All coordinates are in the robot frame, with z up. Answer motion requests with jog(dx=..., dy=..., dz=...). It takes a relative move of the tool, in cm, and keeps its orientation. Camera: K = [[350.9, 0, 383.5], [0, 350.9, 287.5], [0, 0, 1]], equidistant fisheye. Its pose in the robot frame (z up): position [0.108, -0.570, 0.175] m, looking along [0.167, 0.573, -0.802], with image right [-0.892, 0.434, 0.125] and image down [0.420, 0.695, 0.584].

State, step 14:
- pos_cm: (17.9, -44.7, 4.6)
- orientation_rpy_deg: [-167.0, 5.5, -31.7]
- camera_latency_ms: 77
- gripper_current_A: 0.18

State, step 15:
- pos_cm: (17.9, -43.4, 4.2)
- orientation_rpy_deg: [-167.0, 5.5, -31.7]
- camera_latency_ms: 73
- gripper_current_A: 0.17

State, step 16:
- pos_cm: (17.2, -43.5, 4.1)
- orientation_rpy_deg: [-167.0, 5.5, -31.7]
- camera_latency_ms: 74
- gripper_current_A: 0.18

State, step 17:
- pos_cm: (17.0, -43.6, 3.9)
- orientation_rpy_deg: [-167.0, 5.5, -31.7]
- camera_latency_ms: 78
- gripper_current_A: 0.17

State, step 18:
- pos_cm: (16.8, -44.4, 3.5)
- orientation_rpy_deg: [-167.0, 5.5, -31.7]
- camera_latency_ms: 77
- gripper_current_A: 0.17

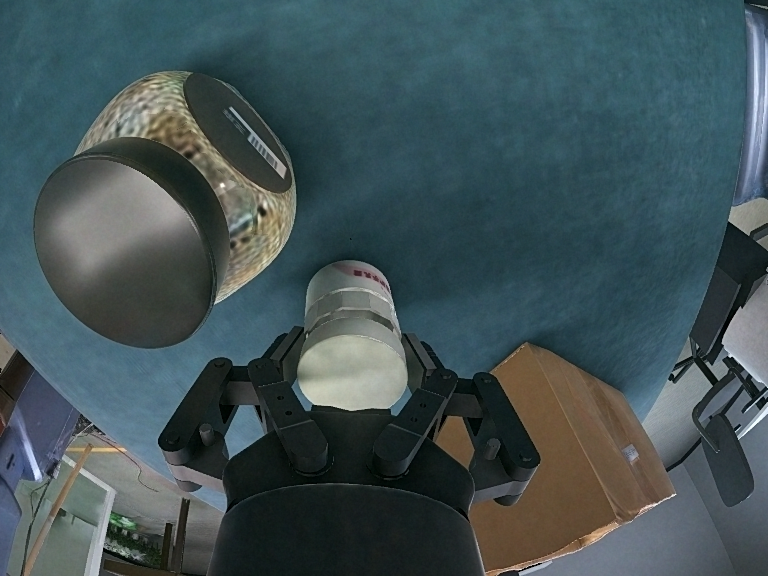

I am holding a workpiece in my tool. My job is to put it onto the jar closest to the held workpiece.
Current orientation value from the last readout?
[-167.0, 5.5, -31.7]
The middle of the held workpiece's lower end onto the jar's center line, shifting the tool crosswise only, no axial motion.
jog(dx=-0.2, dy=-0.4, dz=0.0)
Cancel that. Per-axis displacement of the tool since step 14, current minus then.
(-1.1, 0.3, -1.1)
